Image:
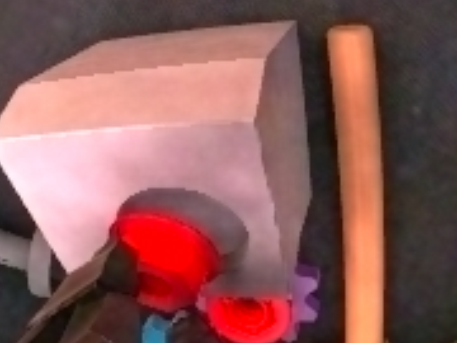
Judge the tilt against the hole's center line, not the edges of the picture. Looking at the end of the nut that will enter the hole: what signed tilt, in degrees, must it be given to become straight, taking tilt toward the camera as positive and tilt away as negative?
-5°
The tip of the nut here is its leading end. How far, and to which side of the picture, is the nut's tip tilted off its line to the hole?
4° to the right
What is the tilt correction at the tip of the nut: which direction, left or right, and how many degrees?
Left, 4°
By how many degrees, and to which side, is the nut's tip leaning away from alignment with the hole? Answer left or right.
4 degrees, right
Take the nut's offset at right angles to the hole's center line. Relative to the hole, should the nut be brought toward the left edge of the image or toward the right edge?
It should be brought toward the right edge.
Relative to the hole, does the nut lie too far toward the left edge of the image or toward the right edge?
It lies too far toward the left edge.
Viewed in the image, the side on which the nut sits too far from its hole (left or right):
Left
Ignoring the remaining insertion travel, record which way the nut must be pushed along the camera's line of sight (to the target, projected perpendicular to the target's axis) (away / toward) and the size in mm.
Toward, 6 mm
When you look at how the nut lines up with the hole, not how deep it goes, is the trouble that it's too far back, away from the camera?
Yes
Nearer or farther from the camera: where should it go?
nearer
